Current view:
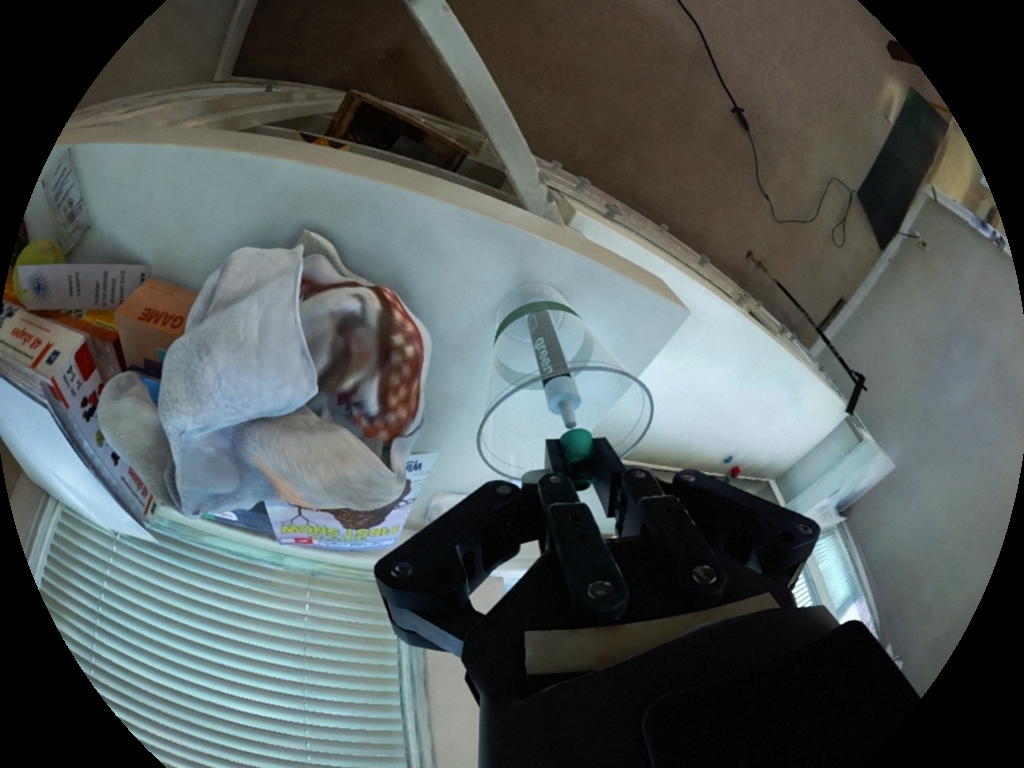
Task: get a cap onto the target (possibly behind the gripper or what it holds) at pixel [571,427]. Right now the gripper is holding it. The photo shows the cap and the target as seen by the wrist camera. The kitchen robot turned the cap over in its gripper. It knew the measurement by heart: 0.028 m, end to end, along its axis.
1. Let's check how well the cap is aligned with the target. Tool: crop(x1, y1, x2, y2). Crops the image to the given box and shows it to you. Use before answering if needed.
crop(530, 390, 640, 500)
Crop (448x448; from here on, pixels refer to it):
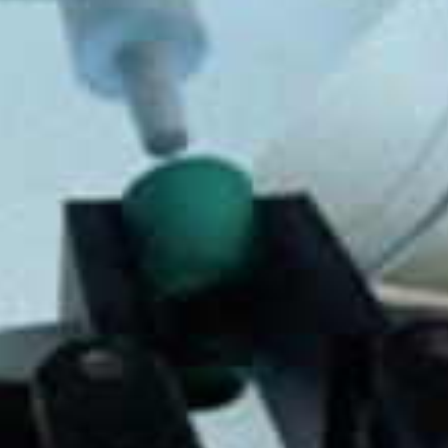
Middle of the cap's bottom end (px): (183, 203)
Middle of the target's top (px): (170, 153)
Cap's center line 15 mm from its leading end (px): (195, 299)
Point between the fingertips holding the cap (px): (182, 272)
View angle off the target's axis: 54°
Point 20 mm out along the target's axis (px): (211, 290)
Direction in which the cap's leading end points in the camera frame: [0.03, -0.62, 0.78]
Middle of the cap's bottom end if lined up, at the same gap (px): (179, 183)
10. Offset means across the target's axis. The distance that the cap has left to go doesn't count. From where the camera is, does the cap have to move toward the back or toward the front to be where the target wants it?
front
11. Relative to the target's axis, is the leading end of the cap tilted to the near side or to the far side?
Far side
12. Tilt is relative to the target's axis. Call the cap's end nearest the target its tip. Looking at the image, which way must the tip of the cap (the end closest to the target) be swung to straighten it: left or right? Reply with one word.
left
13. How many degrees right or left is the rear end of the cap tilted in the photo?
7° left.
